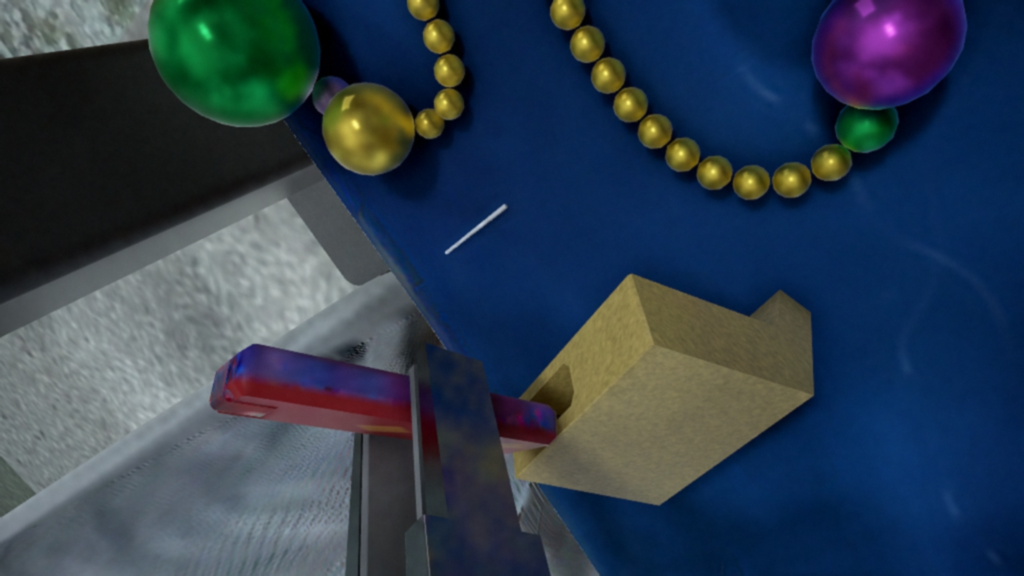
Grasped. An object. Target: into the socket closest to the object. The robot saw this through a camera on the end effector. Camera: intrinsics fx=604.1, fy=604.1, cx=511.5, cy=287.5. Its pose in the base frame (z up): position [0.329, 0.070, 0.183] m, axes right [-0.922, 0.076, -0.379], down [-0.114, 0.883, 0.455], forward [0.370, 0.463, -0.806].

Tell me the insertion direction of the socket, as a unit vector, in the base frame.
[-0.70, 0.50, -0.51]

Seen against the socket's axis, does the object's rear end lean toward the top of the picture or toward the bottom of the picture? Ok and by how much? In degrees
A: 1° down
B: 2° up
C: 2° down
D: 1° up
C

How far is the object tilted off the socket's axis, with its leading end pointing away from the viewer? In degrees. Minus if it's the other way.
11

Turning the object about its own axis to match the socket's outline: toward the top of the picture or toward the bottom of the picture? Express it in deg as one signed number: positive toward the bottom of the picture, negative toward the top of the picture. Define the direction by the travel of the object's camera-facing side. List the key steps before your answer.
Across its leading end, its midline runs from (532, 448) to (532, 414)
Matched to the socket, that would run from (536, 446) to (529, 416)
So it's rolled about 20° toward the bottom of the picture
Final answer: -20

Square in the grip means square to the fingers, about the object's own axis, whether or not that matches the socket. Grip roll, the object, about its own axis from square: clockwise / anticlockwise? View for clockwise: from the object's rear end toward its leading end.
Clockwise

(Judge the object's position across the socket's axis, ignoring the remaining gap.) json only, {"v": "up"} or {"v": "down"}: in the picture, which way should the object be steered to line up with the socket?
{"v": "up"}

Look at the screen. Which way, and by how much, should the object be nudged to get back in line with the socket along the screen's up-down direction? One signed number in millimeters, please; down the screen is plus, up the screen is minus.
-7.4 mm

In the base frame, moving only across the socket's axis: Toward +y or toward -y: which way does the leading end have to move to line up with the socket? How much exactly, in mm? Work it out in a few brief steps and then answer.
Move toward the bottom of the picture ≈ -7.4 mm, along [0.03, 0.74, 0.68]
Move away from the viewer ≈ -0.1 mm, along [0.72, 0.46, -0.53]
y: -7.4 × 0.74 + -0.1 × 0.46 = -5.5 mm
Final answer: 5.5 mm -y

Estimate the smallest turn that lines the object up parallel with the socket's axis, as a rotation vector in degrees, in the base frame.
[2, 9, 6]

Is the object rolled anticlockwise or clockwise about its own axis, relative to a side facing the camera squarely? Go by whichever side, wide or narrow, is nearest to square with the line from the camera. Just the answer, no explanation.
Anticlockwise
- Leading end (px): (532, 431)
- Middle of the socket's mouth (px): (546, 406)
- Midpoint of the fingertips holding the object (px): (416, 402)
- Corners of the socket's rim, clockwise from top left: (567, 358), (575, 400), (525, 451), (520, 410)
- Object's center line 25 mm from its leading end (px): (455, 417)
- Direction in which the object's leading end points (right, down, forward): [0.79, 0.27, 0.55]
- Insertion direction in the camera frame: [0.88, 0.29, 0.39]
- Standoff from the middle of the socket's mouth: 2.3 mm
